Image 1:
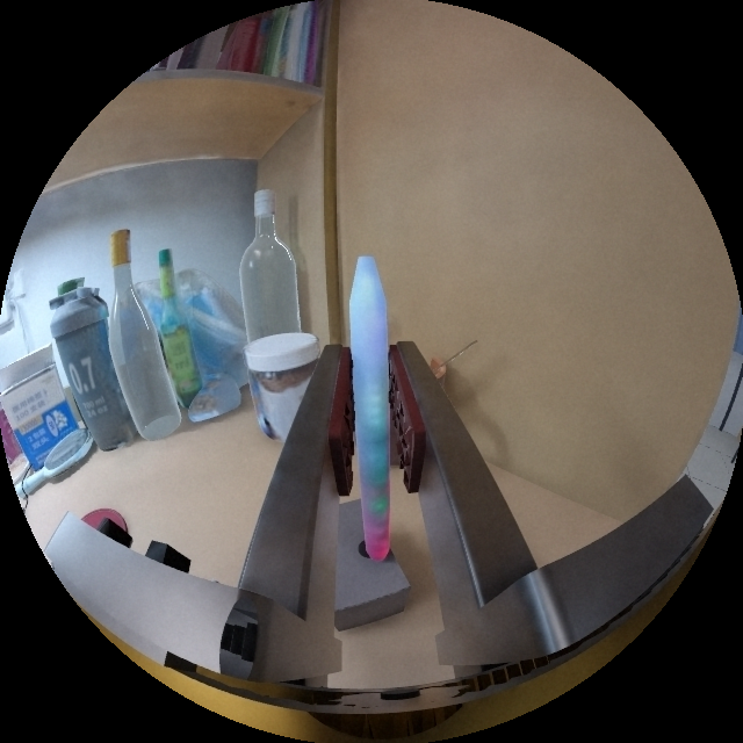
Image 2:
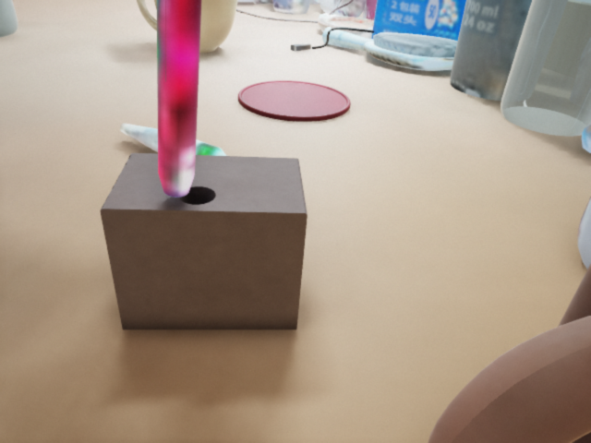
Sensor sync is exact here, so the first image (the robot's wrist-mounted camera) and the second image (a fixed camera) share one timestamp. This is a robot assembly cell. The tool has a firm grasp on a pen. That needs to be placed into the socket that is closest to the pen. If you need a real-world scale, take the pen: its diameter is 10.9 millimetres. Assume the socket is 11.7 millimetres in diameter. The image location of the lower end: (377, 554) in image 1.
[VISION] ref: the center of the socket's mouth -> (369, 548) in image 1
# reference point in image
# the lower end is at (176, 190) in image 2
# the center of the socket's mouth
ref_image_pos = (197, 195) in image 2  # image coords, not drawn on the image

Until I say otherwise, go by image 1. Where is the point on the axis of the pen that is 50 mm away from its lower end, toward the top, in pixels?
(374, 483)

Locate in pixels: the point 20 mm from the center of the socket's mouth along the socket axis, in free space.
(368, 528)

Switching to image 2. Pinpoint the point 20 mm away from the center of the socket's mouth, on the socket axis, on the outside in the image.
(194, 137)

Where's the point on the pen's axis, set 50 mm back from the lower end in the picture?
(179, 24)

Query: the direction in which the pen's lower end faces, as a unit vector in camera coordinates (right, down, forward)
[-0.15, 0.82, 0.55]

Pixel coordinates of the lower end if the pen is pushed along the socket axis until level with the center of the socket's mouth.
(177, 197)

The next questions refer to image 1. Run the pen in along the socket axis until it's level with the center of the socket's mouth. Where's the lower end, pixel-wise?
(377, 556)

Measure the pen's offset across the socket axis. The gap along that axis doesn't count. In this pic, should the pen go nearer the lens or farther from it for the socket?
Farther

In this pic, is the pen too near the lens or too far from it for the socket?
Too near

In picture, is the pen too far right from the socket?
Yes

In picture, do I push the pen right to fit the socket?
No

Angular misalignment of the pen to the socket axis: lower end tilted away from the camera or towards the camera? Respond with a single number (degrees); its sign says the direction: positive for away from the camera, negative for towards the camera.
-5

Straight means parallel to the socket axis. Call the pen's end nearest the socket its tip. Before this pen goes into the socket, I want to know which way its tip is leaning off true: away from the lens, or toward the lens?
Toward the lens

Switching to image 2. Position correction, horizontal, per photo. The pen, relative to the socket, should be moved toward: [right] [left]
Right

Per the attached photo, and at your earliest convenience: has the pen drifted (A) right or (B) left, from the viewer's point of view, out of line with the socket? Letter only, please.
B

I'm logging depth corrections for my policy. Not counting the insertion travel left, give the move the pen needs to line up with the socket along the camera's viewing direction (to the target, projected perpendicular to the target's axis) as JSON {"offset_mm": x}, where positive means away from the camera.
{"offset_mm": 0.9}

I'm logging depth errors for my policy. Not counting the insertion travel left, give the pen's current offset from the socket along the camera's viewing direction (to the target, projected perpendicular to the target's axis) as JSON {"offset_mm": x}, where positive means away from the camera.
{"offset_mm": -0.9}
